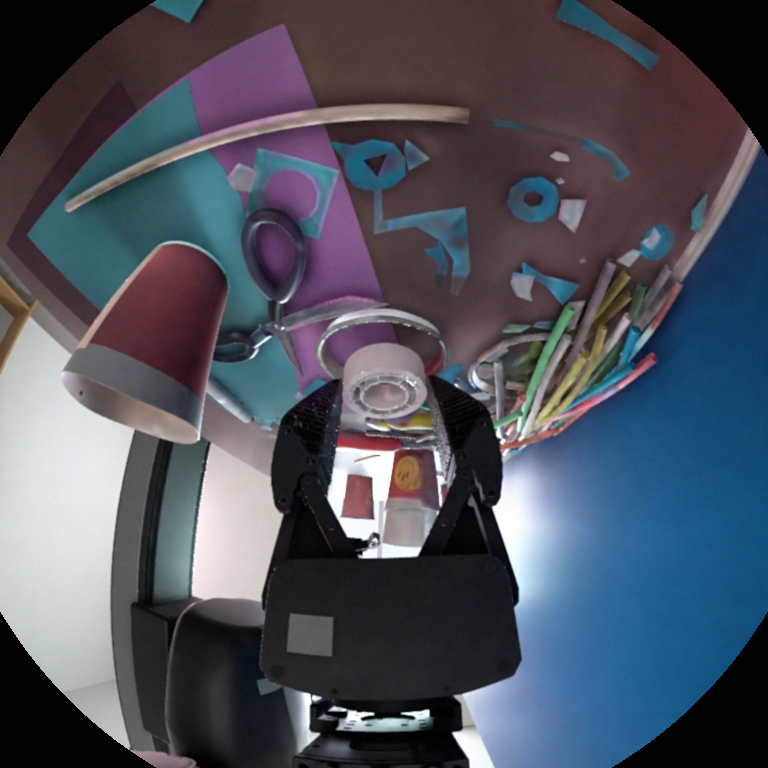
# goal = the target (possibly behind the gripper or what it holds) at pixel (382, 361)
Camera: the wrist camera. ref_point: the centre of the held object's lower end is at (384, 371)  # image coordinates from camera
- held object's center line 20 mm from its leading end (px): (384, 396)
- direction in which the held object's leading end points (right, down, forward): [-0.02, -0.78, 0.63]
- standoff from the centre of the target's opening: 5.6 mm
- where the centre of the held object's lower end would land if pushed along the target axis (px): (384, 364)

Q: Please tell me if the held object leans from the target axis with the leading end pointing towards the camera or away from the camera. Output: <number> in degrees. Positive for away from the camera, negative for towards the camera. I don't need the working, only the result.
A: +11

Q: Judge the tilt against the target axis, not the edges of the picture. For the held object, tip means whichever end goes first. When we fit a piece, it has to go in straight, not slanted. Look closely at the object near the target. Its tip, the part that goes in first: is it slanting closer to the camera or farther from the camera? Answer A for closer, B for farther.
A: B

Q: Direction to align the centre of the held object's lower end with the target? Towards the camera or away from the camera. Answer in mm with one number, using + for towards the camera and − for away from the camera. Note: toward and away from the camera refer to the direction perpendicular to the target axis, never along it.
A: +3.9

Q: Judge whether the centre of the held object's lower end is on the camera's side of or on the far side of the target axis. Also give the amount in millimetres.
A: far side, 3.9 mm

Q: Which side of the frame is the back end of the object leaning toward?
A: Right

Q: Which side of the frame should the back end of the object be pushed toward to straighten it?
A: Left
